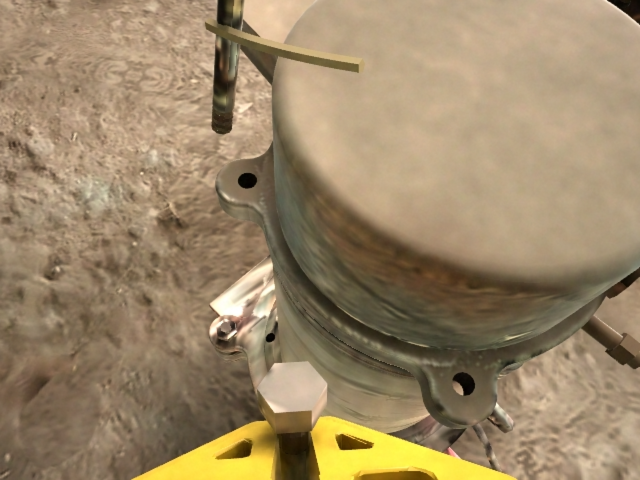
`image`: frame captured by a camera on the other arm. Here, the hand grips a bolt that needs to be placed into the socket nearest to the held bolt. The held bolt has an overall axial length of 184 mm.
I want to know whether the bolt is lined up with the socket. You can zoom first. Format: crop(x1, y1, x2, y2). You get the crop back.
crop(140, 10, 350, 220)
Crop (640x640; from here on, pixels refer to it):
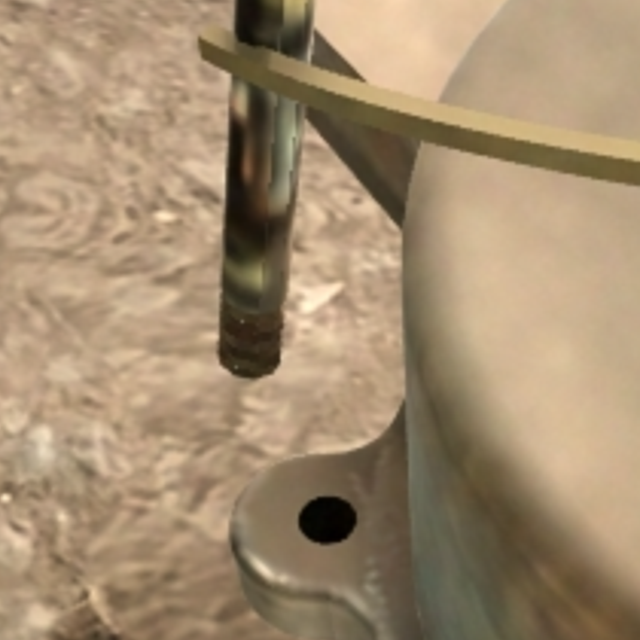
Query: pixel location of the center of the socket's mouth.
(327, 520)
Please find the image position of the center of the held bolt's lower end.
(248, 361)
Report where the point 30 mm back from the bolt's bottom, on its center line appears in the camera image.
(272, 39)
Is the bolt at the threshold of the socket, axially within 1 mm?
no
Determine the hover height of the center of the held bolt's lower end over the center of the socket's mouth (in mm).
27.0 mm
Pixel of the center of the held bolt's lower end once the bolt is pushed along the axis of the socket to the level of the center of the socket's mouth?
(284, 538)
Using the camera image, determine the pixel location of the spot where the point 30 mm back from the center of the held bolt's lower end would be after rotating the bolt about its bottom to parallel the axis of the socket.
(188, 66)
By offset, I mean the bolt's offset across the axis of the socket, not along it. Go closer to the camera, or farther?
Farther.
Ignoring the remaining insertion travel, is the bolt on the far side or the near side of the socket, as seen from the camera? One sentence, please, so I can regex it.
It is on the near side.
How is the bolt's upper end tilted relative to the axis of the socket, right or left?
right
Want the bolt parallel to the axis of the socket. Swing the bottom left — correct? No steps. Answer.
no
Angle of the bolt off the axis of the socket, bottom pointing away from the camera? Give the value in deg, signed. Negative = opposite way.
-5
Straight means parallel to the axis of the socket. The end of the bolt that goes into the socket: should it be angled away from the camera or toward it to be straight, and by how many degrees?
Away from the camera, 5°
